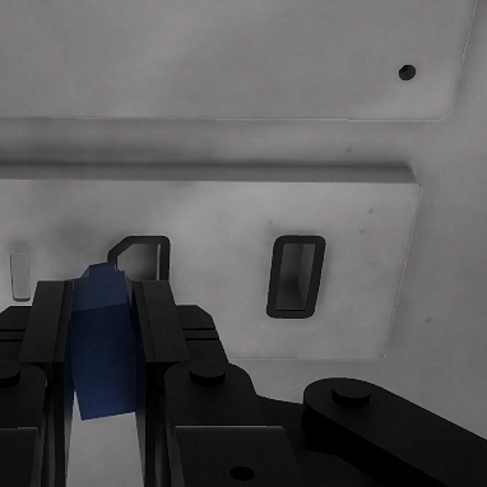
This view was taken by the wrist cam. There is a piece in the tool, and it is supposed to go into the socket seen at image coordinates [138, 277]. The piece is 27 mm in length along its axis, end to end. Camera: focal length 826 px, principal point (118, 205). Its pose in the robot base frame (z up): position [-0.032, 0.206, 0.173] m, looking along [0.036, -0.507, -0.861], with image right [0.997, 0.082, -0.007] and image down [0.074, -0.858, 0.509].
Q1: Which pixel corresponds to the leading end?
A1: (103, 303)
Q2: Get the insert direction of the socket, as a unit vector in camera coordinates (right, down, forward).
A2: [0.01, -0.51, 0.86]
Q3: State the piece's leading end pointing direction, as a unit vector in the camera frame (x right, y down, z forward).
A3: [-0.02, -0.28, 0.96]
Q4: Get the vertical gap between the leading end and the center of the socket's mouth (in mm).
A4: 22 mm
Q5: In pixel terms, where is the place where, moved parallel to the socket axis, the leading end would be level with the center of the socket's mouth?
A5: (105, 245)
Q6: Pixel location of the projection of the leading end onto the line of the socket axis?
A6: (139, 336)
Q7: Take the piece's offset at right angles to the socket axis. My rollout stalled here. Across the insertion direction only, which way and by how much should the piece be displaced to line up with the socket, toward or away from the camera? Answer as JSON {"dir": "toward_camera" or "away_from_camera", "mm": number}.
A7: {"dir": "away_from_camera", "mm": 9}
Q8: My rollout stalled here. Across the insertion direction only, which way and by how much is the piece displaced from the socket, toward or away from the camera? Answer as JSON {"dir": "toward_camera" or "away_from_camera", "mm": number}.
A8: {"dir": "toward_camera", "mm": 9}
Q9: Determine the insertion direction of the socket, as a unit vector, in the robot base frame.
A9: [0.00, 0.00, -1.00]
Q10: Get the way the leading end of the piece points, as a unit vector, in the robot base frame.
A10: [-0.01, -0.25, -0.97]
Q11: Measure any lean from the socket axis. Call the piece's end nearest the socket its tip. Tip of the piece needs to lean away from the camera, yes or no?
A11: No
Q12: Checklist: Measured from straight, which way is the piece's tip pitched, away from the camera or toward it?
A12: The tip is pitched 14.6° away from the camera.
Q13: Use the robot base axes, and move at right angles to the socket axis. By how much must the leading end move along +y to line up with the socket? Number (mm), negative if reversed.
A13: -8
